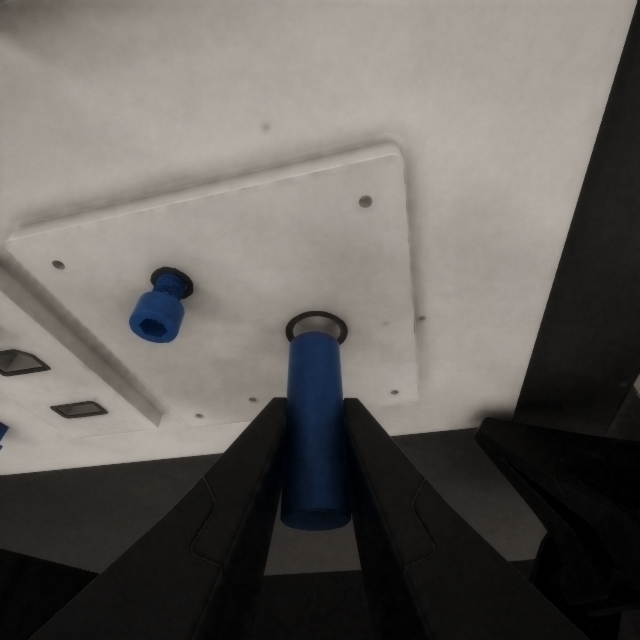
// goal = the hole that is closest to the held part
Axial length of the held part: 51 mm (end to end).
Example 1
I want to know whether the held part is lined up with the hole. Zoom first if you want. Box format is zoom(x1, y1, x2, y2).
zoom(80, 210, 470, 600)
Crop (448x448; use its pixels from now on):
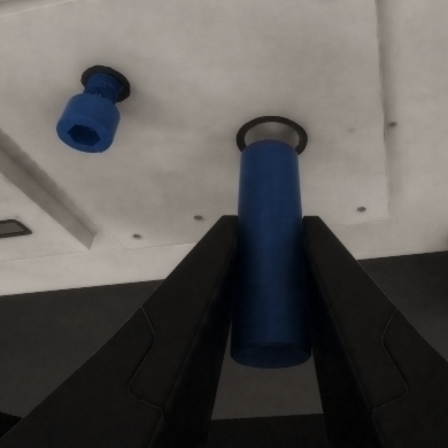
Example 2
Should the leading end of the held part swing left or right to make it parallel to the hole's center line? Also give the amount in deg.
Right, 1°
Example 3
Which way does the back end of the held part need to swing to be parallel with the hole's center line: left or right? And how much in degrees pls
Left, 1°
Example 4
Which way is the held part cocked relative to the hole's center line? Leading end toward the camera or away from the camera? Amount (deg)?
0°
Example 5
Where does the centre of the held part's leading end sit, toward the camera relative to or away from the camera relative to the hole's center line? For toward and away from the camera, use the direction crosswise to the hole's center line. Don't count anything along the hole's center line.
Toward
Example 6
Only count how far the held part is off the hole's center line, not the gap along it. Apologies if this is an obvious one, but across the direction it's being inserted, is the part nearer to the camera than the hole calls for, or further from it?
nearer
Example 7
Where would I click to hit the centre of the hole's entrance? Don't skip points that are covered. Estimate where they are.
(271, 141)
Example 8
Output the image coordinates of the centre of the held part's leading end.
(269, 157)
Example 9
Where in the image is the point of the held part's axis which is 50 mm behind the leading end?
(268, 354)
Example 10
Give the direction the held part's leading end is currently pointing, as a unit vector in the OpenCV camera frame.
[-0.01, -0.72, 0.69]
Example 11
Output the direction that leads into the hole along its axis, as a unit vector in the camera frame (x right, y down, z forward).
[0.00, -0.73, 0.69]
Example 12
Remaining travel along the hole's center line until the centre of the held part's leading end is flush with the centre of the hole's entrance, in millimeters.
10.9 mm
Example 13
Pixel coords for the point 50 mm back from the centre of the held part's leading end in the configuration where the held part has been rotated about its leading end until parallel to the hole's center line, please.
(266, 354)
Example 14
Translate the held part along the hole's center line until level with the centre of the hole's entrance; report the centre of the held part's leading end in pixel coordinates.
(269, 128)
